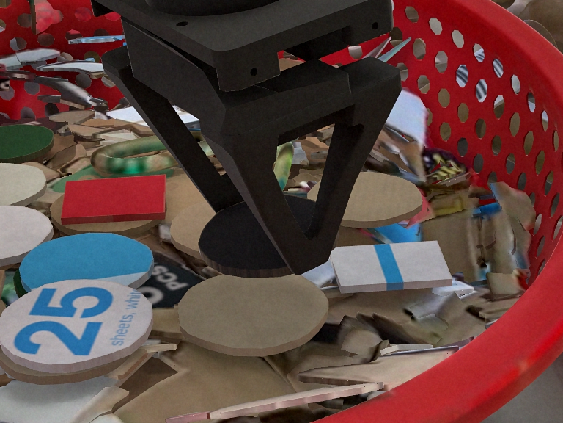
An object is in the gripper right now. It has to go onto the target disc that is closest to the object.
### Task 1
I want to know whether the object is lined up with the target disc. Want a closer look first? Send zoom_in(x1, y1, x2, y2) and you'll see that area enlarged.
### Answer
zoom_in(90, 123, 390, 423)
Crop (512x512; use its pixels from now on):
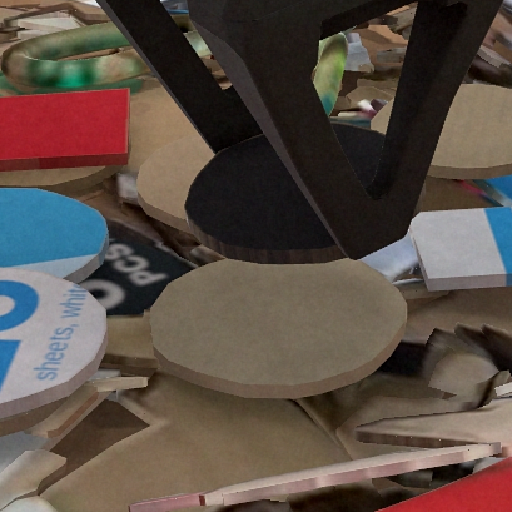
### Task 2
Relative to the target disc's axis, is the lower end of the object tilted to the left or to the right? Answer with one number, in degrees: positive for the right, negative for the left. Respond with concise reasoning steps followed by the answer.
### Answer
Lower end at [306, 197]
10 mm back along its center line: [300, 159]
If it were straight, that would be at [305, 158]
The difference has a component of 4.7 px to the left
At about 4.5 px/mm, that's 4.7 / 4.5 = 1.0 mm
Its back end leans asin(1.0 / 10) = 6° that way, so its lower end points to the right
Final answer: 6
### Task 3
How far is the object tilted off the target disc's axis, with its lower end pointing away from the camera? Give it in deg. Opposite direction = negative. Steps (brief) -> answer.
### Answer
If it were straight, the object would be seen about 62° from end-on
It's seen about 58° from end-on
Its back end leans 62 - 58 = 4° nearer to the camera, so its lower end points further from the camera
Final answer: 4
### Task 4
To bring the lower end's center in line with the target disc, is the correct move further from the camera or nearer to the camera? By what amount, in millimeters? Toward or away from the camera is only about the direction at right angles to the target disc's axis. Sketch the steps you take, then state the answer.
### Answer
Lower end at [306, 197], target disc at [277, 312]
Gap along the axis ≈ 31.9 mm
Pushed straight on, it lands at [310, 318]
Its miss has a component of 7.1 px nearer to the camera
Scale that way ≈ 2.28 px/mm
Offset = 7.1 / 2.28 = 3.1 mm
Final answer: Further, 3.1 mm
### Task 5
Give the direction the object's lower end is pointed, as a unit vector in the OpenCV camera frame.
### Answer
[0.12, 0.86, 0.50]
